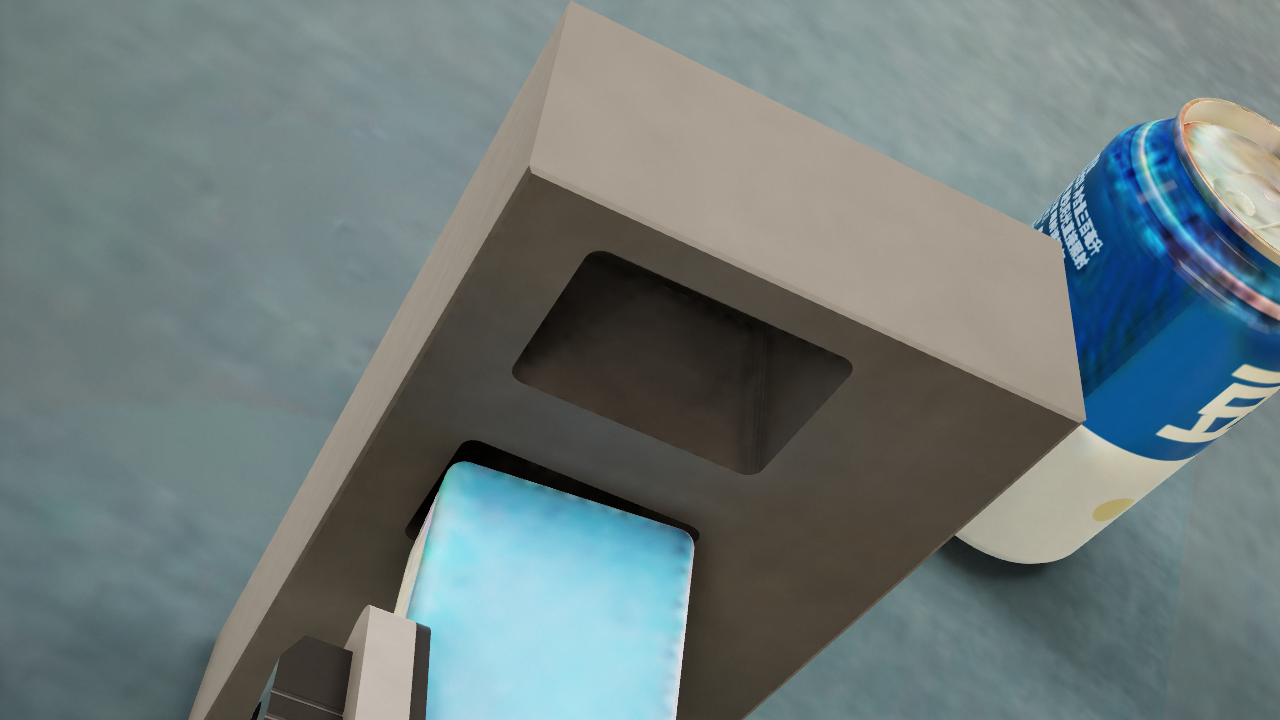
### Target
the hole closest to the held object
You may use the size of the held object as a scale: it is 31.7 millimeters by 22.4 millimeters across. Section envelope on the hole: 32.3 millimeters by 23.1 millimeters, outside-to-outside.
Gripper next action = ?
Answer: Twist the held object 6.3° clockwise, as seen from its back end. Then guide it straight in.

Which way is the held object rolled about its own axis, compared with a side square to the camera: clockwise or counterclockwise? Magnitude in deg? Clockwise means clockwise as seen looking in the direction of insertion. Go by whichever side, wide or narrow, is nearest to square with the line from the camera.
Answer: Clockwise, 11.5°

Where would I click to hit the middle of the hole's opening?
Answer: (550, 533)

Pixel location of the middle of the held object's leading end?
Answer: (551, 539)

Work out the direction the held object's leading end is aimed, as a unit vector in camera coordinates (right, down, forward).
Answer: [0.11, -0.73, 0.68]

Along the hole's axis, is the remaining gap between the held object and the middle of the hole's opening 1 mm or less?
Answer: Yes

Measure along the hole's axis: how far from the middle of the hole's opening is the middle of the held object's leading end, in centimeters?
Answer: 0.09 cm

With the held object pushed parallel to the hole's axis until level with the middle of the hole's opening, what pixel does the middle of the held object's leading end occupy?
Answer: (552, 533)
